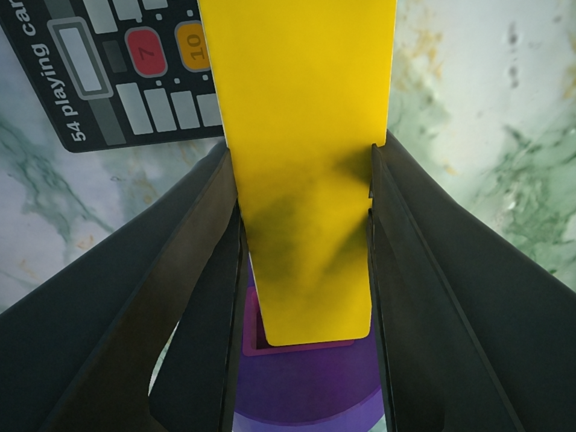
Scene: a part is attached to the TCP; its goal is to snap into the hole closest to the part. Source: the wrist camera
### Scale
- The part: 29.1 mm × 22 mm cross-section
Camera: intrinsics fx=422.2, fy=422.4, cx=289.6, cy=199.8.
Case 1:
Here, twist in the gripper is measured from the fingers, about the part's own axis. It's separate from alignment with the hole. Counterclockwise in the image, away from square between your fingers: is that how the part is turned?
Yes
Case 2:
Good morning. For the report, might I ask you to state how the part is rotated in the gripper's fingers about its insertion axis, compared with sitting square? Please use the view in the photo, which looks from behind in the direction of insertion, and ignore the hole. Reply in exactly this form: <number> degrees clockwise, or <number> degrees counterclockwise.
6.2 degrees counterclockwise
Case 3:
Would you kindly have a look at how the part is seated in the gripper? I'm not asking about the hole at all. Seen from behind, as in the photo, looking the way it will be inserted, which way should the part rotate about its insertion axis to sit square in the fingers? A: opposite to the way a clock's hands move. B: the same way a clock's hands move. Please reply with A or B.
B
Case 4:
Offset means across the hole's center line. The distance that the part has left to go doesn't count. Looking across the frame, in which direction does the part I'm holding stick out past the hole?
To the right.
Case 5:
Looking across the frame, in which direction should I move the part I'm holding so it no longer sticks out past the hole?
To the left.
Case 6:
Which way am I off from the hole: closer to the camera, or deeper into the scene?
Closer to the camera.
